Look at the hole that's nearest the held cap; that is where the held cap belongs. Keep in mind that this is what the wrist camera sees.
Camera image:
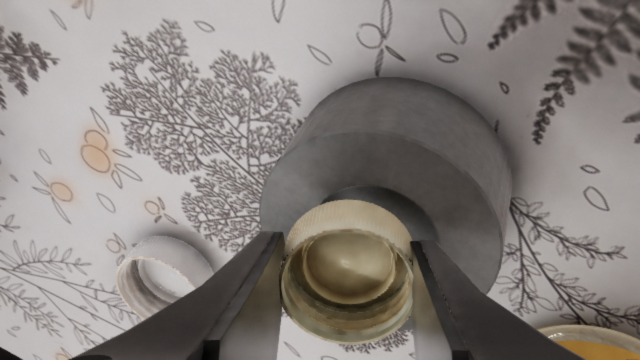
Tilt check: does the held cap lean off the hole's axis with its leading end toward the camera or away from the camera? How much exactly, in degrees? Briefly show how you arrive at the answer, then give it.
Leading end at (349, 255)
10 mm back along its center line: (348, 280)
If it were straight, that would be at (337, 283)
The difference has a component of 5.9 px toward the camera
At about 3.27 px/mm, that's 5.9 / 3.27 = 1.8 mm
Its rear end leans asin(1.8 / 10) = 10° that way, so its leading end points away from the camera
So: away, 10 degrees

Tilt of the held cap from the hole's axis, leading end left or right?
left

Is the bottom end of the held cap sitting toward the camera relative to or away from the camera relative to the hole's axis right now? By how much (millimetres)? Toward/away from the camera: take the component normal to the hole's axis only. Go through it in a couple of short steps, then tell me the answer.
Leading end at (349, 255), hole at (374, 239)
Gap along the axis ≈ 13.7 mm
Pushed straight in, it lands at (363, 221)
Its miss has a component of 12.7 px toward the camera
Scale that way ≈ 3.09 px/mm
Offset = 12.7 / 3.09 = 4.1 mm
So: toward, 4.1 mm
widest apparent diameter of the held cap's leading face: 130 px
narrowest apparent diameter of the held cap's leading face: 110 px
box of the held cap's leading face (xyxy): [284, 198, 414, 308]
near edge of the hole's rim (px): (394, 190)
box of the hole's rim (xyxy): [312, 185, 439, 289]
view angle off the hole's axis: 40 degrees
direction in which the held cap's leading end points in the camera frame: [0.07, -0.45, 0.89]
